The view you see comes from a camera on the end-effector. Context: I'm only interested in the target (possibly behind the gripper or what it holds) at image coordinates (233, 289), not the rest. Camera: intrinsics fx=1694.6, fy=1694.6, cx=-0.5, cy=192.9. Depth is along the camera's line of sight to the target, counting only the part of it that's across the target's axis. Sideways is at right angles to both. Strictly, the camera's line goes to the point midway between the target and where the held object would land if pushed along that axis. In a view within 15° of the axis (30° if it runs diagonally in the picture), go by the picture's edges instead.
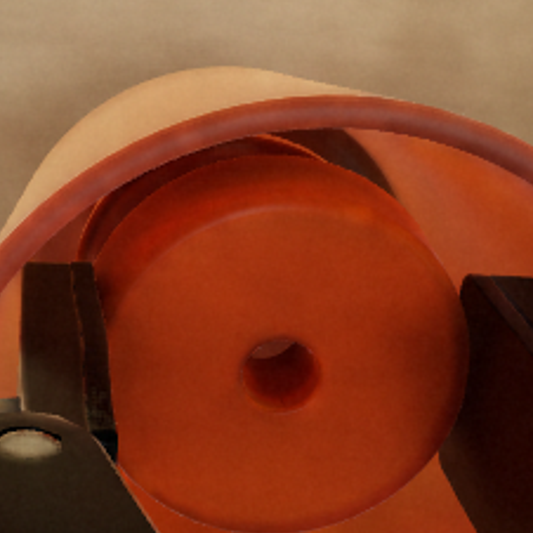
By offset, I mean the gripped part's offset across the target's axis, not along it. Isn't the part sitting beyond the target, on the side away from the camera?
No

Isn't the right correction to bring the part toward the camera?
No

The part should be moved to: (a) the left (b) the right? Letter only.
a

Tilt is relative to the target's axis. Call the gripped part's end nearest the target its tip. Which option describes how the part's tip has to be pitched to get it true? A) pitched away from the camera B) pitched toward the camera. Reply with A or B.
A

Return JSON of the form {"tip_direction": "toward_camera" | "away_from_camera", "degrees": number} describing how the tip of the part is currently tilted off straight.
{"tip_direction": "toward_camera", "degrees": 8}
